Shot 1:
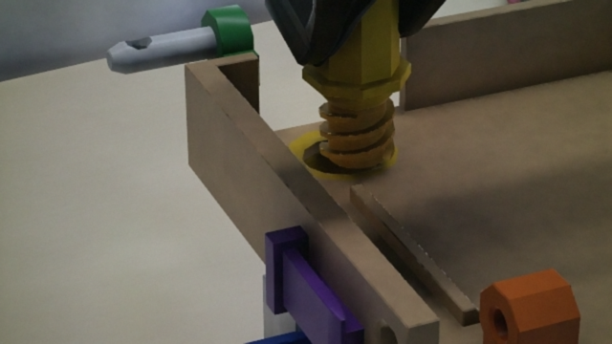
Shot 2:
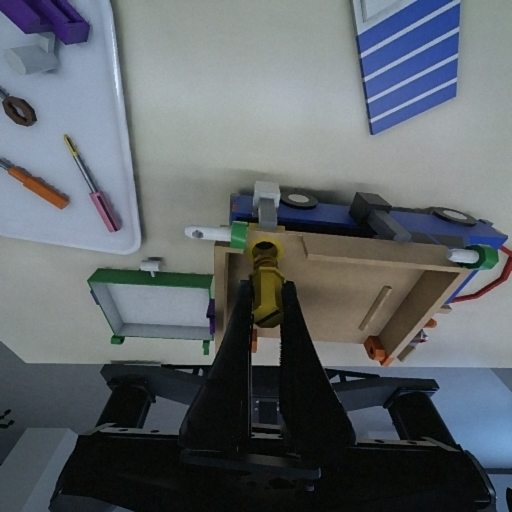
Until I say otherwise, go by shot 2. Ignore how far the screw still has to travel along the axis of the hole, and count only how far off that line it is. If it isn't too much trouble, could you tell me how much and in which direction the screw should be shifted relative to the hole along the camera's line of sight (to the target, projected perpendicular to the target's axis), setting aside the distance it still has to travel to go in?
6.3 mm toward the camera
